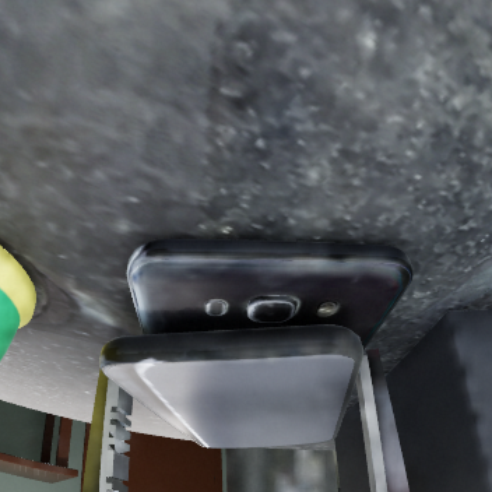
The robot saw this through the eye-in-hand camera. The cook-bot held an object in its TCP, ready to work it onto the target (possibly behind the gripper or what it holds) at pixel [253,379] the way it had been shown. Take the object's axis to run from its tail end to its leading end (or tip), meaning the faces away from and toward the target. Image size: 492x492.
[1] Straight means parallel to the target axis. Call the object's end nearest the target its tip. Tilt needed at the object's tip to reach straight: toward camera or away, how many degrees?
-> Away, 1.8°

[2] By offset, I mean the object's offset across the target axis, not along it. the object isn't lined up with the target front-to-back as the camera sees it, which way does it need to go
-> forward, toward the camera
